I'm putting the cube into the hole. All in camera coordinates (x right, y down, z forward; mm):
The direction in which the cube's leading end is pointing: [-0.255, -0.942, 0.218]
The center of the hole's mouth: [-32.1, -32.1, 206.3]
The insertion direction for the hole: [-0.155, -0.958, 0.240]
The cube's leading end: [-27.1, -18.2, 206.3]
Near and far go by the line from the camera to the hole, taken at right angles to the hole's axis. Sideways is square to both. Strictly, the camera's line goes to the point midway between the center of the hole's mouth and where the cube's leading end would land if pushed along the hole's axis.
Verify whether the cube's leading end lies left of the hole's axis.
no
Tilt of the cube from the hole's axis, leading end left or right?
left
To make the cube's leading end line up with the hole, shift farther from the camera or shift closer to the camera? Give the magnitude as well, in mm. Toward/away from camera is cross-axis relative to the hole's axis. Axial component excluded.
3 mm closer
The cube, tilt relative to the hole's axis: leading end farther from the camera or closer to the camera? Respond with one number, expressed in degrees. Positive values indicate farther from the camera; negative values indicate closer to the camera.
-1
